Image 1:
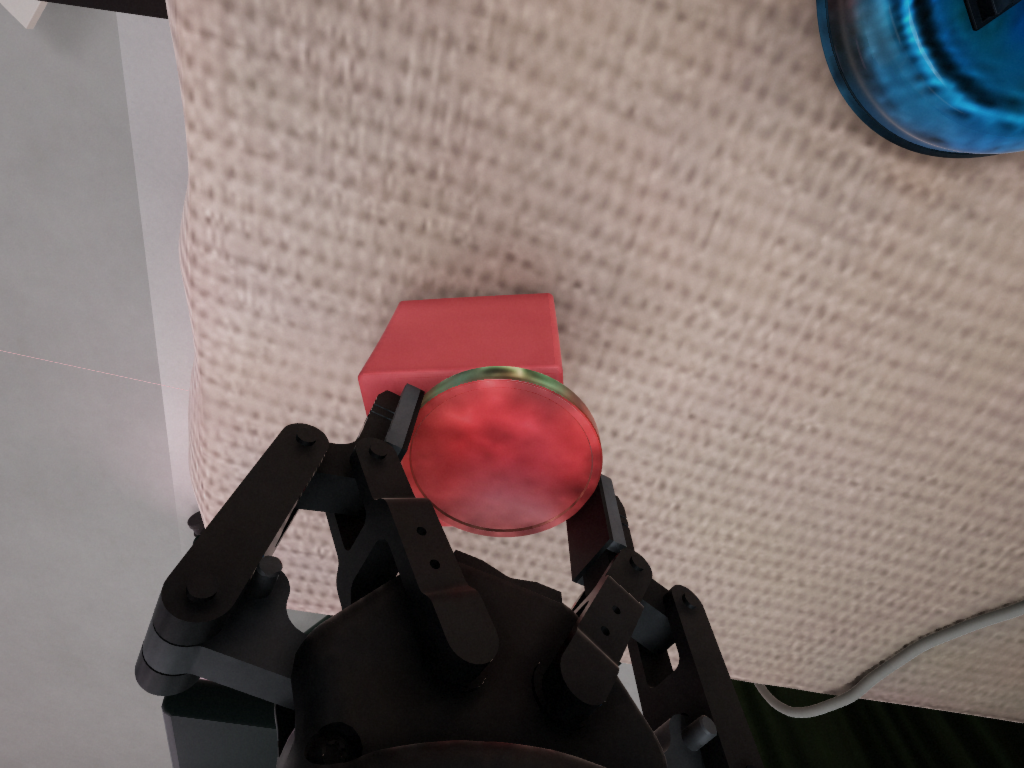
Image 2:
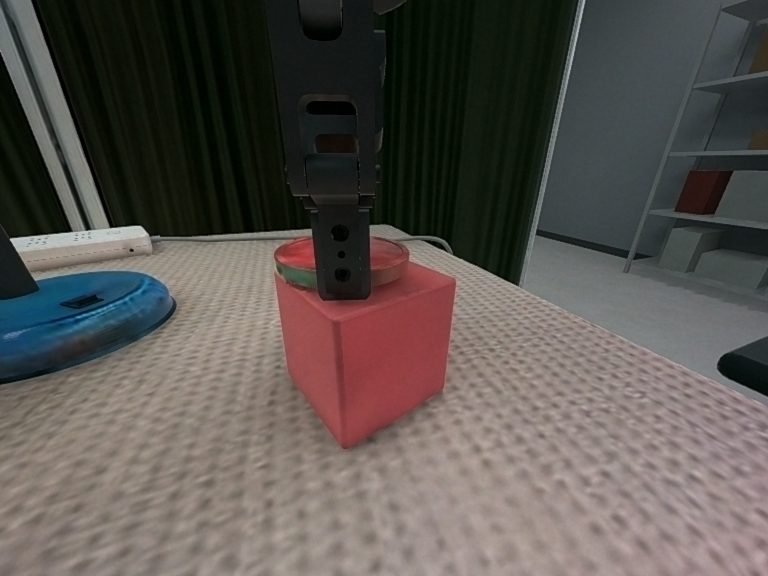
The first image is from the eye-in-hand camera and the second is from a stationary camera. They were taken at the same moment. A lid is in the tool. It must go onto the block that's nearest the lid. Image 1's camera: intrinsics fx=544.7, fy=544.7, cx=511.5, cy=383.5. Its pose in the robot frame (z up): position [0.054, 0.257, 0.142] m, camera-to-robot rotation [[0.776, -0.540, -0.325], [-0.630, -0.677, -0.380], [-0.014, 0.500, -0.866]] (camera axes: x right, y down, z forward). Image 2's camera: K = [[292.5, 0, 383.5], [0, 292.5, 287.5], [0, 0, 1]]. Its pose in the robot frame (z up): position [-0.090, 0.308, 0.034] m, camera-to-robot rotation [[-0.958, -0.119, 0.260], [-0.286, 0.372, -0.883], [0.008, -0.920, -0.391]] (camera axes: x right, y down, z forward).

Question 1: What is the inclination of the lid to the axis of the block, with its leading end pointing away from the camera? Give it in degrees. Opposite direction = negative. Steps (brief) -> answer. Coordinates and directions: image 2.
If it were straight, the lid would be seen about 72° from end-on
It's seen about 71° from end-on
Its tail end leans 72 - 71 = 1° nearer to the camera, so its leading end points further from the camera
Final answer: 1

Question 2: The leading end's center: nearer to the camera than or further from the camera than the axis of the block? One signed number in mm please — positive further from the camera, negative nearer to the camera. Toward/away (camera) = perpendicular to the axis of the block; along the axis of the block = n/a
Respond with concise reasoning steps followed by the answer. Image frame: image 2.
Image 2: leading end at [344, 264], block at [362, 272]
Image 1: leading end at [502, 450], block at [469, 456]
Let g be the gap along the axis, d the offset away from image 2's camera, and s the offset to the right in image 2
s ≈ -9.5 mm
In image 2 it looks 5.0 mm out along the axis: 0.94 g + 0.34 d + 0.01 s = 5.0
In image 1 it looks 11.3 mm across the axis (right is positive): 0.94 d - 0.34 s = 11.3
Solving: g = 2.3 mm, d = 8.6 mm
Final answer: 8.6

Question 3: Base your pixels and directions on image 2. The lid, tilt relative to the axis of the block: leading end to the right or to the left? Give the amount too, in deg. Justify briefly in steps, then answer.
Leading end at [344, 264]
10 mm back along its center line: [343, 246]
If it were straight, that would be at [343, 246]
The difference has a component of 0.3 px to the right
At about 1.88 px/mm, that's 0.3 / 1.88 = 0.2 mm
Its tail end leans asin(0.2 / 10) = 1° that way, so its leading end points to the left
Final answer: 1° left
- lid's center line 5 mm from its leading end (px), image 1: [501, 459]
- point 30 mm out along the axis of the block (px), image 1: [462, 513]
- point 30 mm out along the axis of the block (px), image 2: [360, 215]
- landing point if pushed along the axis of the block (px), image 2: [344, 267]
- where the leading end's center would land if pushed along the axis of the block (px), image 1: [502, 447]

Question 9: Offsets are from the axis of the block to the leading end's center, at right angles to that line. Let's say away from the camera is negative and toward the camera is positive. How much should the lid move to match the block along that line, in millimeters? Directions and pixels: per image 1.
-5.5 mm

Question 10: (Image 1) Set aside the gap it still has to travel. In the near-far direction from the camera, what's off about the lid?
It's too near the camera.
